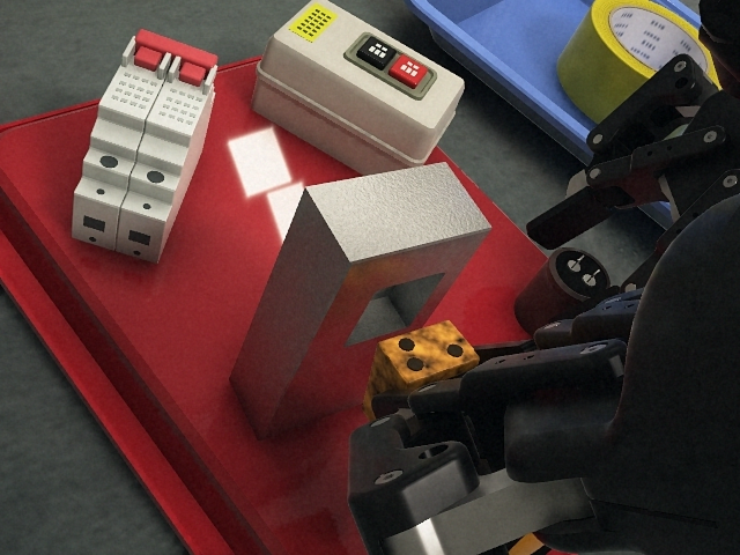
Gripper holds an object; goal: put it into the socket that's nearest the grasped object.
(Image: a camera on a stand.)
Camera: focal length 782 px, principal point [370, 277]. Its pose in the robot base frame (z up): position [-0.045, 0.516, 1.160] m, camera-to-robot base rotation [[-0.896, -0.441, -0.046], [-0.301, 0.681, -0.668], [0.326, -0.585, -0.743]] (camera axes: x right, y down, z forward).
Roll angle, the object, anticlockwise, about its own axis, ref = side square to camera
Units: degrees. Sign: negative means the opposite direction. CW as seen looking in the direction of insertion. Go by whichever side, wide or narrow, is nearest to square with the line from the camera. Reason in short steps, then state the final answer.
Across its leading end, its midline runs from [367, 376] to [438, 352]
Square to the camera, that would run from [370, 390] to [437, 338]
So it's rolled about 34° clockwise
Answer: -34

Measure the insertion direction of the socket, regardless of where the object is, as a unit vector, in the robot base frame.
[0.75, -0.66, 0.00]

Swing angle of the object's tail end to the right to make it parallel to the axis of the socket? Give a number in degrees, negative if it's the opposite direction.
-6

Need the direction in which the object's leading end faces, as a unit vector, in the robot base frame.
[0.70, -0.67, -0.24]

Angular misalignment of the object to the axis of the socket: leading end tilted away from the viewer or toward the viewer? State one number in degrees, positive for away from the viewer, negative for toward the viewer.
13

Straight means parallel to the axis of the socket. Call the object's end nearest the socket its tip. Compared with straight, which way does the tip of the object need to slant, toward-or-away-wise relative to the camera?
Toward the camera

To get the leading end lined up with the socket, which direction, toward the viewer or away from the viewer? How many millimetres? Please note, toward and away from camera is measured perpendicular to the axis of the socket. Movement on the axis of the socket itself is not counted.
1.9 mm toward

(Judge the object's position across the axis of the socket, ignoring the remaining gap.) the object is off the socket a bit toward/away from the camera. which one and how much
away, 1.9 mm

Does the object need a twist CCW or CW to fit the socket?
It needs a 3° twist CW.

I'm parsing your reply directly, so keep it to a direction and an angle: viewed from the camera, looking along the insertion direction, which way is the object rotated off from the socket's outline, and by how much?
counterclockwise 3°

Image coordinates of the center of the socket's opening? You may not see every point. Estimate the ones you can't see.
[394, 310]

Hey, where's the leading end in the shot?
[403, 364]

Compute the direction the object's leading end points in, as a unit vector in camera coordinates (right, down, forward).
[-0.50, -0.63, 0.59]

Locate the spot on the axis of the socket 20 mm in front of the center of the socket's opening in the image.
[423, 359]

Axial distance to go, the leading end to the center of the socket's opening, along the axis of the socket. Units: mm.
17.5 mm

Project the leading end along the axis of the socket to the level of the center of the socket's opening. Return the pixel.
[378, 321]

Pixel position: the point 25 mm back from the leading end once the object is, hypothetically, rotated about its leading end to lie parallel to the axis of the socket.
[442, 429]
